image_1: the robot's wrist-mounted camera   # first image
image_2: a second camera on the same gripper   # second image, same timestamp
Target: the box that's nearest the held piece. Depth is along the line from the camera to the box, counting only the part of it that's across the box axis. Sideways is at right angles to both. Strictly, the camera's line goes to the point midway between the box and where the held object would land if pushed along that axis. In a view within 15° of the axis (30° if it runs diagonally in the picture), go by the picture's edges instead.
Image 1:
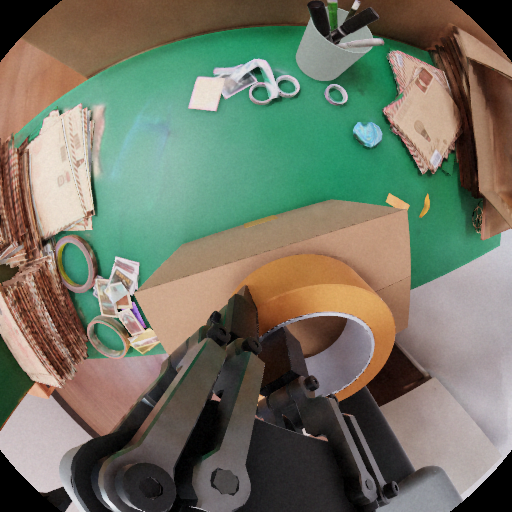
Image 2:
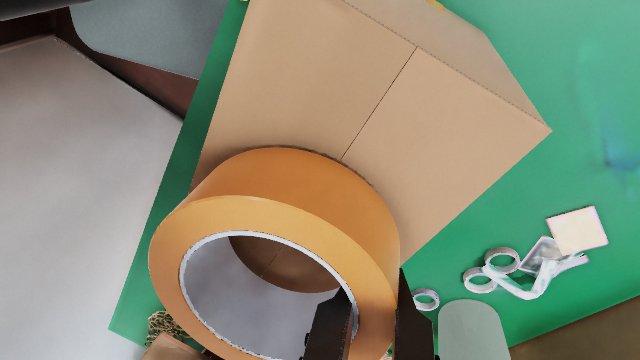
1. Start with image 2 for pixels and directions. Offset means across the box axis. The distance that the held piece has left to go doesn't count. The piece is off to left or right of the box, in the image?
Right

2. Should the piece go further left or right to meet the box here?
left

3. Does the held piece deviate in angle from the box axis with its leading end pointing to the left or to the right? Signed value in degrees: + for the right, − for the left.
2

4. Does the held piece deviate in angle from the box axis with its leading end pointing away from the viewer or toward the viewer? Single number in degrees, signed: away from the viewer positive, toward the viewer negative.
5
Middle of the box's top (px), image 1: (297, 321)
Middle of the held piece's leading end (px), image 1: (299, 324)
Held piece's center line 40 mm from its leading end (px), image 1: (311, 364)
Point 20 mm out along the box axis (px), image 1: (304, 336)
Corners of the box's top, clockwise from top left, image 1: (132, 292), (407, 208), (408, 327), (197, 397)
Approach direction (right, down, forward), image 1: [-0.08, -0.28, 0.96]
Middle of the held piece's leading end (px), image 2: (293, 241)
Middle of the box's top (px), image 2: (293, 228)
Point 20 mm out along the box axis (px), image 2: (282, 256)
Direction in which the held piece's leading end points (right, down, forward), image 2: [0.22, -0.50, 0.84]
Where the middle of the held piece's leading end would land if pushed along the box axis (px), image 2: (297, 231)
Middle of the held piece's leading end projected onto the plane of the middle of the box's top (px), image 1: (297, 318)
